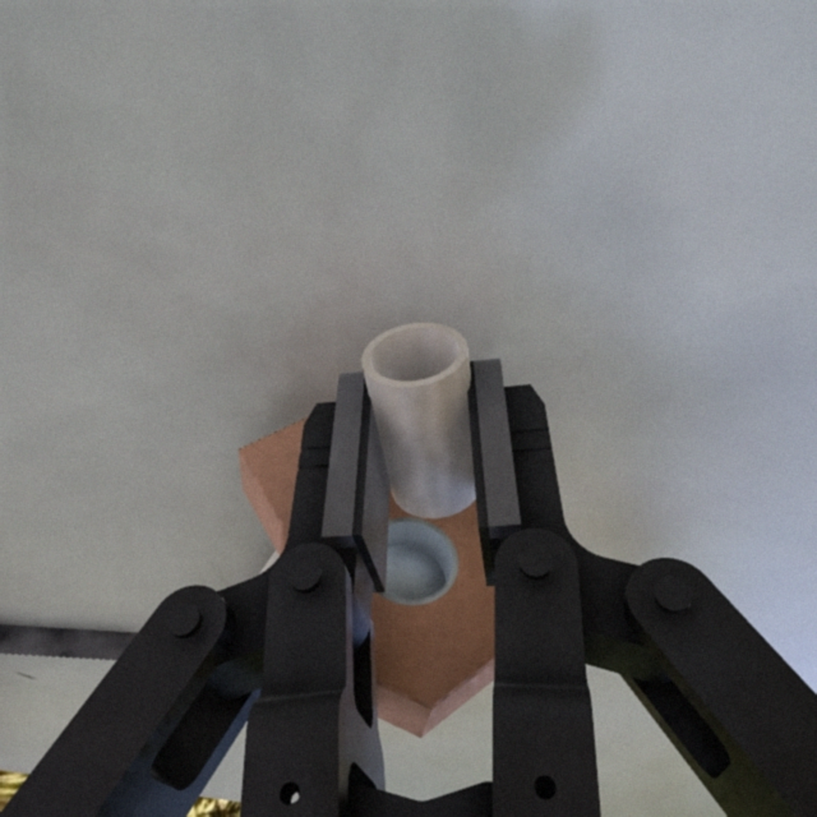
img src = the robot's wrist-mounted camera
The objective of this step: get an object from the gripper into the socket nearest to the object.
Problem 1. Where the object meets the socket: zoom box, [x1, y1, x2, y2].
[200, 280, 590, 670]
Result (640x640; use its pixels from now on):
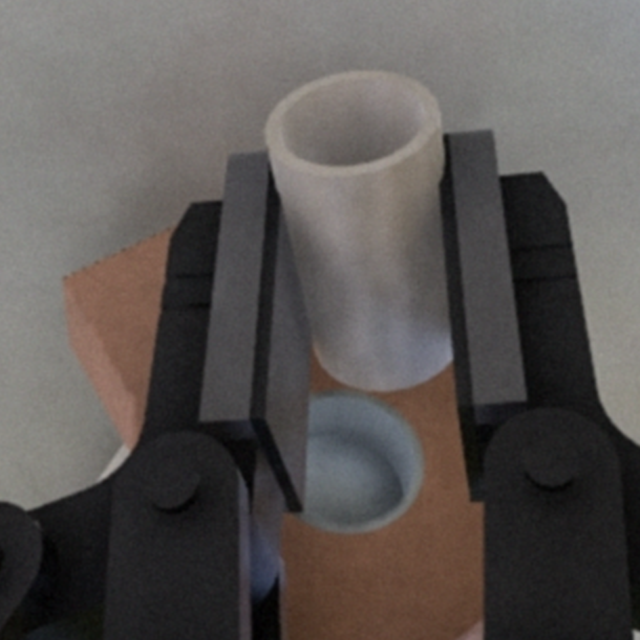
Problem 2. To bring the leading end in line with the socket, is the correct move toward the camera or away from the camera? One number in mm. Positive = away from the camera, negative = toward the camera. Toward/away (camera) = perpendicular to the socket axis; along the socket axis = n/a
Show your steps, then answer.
Leading end at x=387, y=333, socket at x=343, y=458
Gap along the axis ≈ 25.7 mm
Pushed straight in, it lands at x=362, y=437
Its miss has a component of 24.3 px away from the camera
Scale that way ≈ 6.09 px/mm
Offset = 24.3 / 6.09 = 4.0 mm
So: -4.0
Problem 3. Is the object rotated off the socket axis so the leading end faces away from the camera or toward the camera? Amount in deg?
4° toward
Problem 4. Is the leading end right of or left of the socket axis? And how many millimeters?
2.0 mm right
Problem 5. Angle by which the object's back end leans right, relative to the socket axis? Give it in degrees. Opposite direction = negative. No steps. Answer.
-16
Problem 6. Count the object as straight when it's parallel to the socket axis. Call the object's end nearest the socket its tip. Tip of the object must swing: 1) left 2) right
1
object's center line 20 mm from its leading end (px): x=367, y=216
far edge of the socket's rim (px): x=357, y=398
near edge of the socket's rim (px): x=328, y=523
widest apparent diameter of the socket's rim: 145 px
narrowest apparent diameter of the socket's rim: 127 px
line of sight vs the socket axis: 30°
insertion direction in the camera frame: [-0.11, 0.66, 0.74]
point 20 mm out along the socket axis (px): x=361, y=380
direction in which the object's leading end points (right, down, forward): [0.14, 0.75, 0.64]
